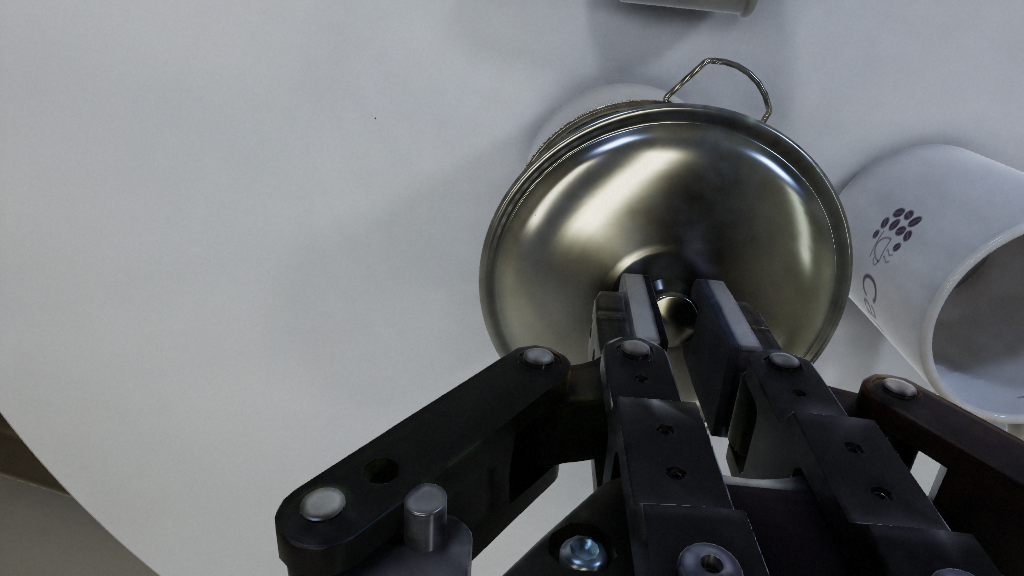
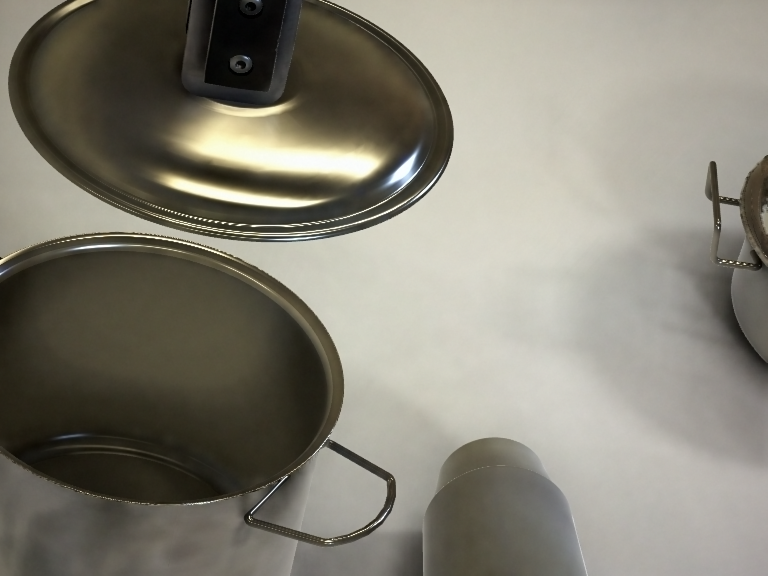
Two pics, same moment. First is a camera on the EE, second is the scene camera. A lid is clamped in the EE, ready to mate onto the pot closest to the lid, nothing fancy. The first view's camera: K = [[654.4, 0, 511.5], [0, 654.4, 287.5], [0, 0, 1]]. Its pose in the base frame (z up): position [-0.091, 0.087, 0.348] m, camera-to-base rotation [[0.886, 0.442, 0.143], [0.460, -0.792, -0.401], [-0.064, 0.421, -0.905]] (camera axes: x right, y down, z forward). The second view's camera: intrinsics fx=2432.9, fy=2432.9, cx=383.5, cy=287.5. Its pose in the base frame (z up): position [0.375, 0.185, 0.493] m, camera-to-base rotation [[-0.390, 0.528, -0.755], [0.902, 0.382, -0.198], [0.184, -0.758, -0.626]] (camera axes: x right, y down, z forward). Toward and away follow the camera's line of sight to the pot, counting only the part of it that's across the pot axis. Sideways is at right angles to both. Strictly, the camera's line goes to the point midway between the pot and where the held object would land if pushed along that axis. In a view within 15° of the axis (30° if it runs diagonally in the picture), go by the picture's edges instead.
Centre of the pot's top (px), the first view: (634, 229)
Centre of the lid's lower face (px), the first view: (660, 289)
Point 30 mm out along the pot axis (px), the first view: (644, 259)
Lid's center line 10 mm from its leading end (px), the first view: (665, 306)
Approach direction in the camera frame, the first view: [0.06, -0.42, 0.90]
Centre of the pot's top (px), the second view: (144, 360)
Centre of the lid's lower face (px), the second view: (233, 101)
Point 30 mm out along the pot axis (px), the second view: (161, 262)
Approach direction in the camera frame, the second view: [-0.18, 0.76, 0.63]
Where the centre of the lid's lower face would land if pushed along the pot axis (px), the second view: (187, 358)
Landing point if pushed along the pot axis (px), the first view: (631, 203)
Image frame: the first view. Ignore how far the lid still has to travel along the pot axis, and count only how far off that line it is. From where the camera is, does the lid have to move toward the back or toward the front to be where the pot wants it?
back
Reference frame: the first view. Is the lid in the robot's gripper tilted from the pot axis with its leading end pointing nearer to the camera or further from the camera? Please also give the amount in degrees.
0 degrees
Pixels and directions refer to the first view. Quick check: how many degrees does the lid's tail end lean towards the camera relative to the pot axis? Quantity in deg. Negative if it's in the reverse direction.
0
